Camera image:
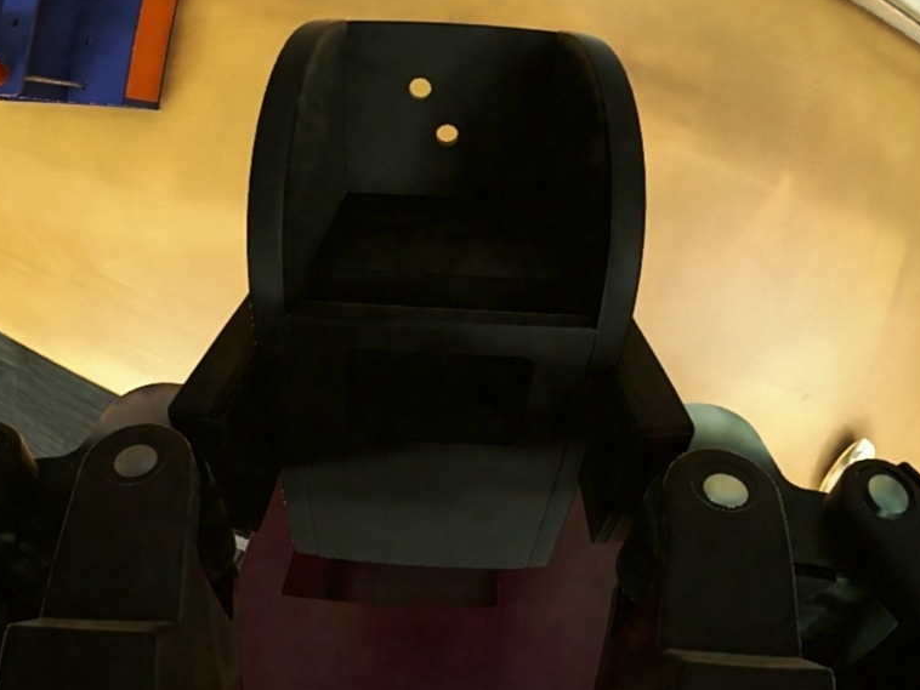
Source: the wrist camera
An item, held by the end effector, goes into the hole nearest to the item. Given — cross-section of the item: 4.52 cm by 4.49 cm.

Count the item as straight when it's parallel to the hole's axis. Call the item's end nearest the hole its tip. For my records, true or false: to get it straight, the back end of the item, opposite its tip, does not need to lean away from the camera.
False
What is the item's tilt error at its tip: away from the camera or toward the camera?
The tip is off by 2° away from the camera.
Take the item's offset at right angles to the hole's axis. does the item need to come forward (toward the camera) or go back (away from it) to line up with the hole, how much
back, 5.1 mm
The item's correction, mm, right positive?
-7.9 mm
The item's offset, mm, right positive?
7.9 mm
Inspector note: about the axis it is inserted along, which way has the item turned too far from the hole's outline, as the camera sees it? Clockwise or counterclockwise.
counterclockwise
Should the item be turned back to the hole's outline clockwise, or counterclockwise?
clockwise
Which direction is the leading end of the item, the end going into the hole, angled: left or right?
left
